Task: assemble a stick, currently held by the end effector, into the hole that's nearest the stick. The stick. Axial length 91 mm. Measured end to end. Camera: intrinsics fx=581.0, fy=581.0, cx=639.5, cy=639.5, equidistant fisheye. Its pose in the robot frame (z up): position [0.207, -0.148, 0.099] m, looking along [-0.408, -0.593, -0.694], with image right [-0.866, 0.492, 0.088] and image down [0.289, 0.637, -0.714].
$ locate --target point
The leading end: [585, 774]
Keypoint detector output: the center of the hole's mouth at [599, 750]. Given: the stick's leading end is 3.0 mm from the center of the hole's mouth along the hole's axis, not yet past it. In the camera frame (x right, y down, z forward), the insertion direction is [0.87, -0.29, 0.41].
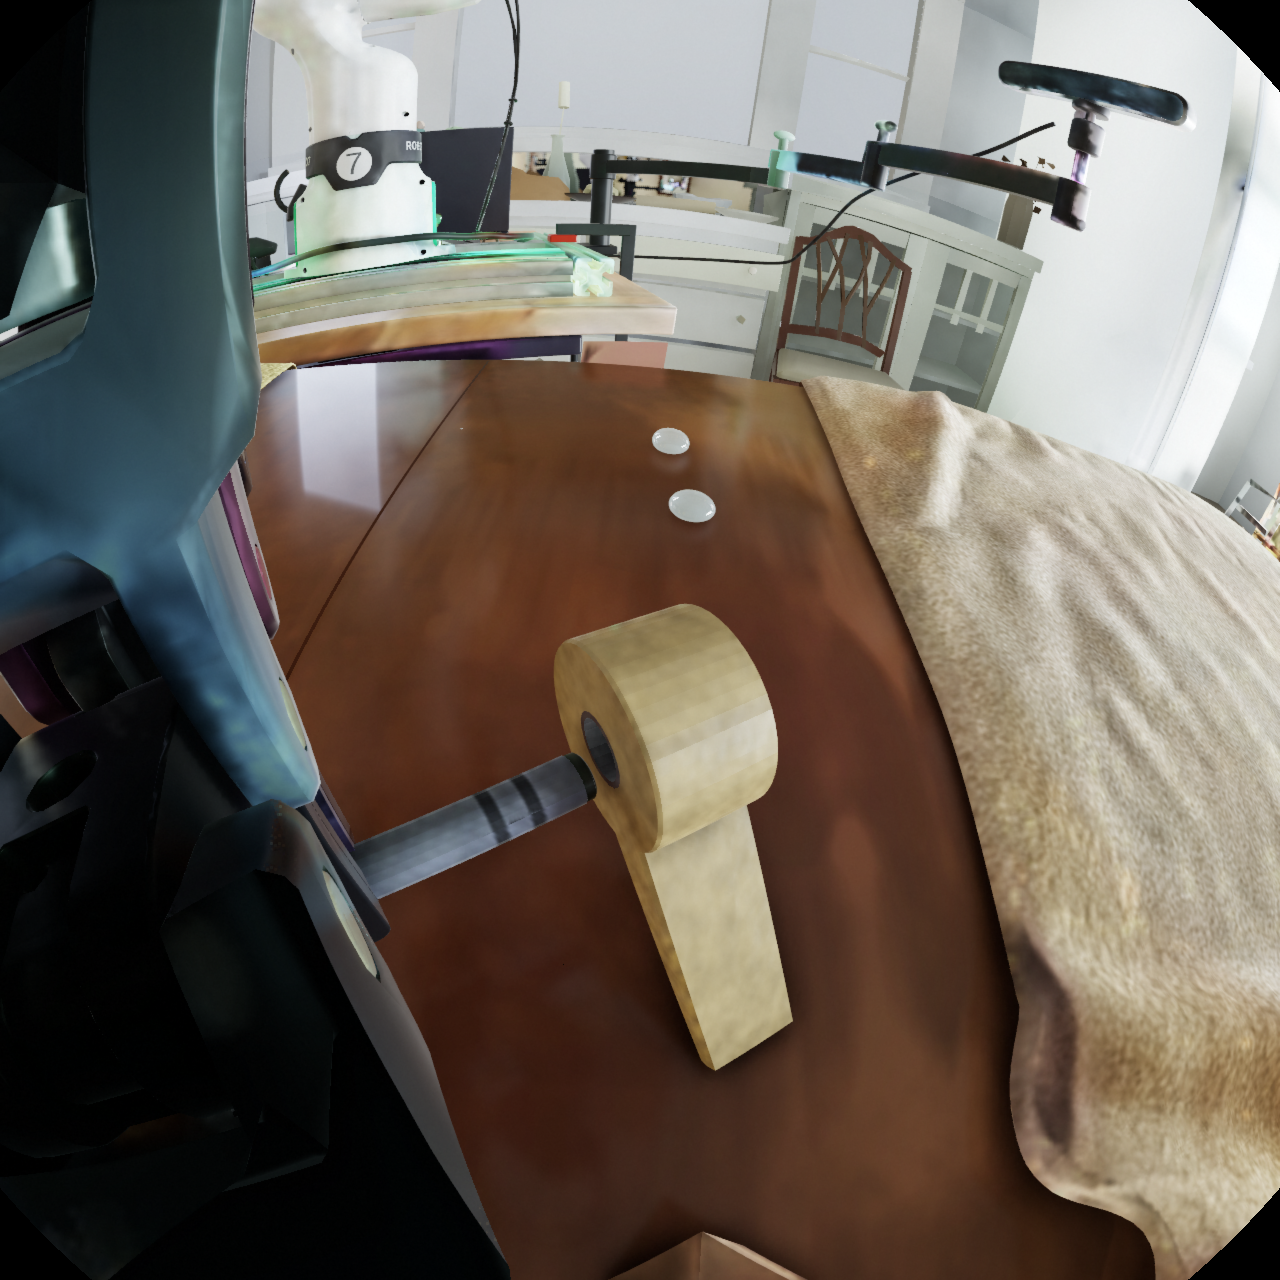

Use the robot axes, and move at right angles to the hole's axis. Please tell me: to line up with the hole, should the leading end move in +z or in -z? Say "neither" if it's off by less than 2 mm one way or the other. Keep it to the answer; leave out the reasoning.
+z
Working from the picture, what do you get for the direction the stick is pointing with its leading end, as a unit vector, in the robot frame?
[-0.99, -0.09, -0.05]
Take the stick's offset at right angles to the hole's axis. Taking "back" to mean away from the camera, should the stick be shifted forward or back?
forward
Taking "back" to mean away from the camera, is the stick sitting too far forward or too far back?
too far back
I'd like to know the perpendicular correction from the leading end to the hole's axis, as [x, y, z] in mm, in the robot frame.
[0.0, -1.4, 2.5]
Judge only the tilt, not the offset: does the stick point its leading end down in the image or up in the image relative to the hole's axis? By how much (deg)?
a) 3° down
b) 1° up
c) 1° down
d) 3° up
d
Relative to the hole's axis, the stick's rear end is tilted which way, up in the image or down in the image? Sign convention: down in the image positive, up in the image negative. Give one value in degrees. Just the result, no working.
3
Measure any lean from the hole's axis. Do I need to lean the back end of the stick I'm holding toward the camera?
No.
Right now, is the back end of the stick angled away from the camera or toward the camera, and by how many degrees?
Toward the camera, 5 degrees
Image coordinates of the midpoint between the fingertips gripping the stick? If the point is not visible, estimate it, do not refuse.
[306, 908]
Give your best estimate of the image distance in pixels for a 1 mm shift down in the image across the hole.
6.9
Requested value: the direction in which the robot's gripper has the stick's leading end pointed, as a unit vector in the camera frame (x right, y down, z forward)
[0.81, -0.31, 0.50]
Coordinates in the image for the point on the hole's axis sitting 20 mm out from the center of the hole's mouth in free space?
[469, 799]
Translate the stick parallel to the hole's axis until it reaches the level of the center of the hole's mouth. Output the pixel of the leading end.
[603, 766]
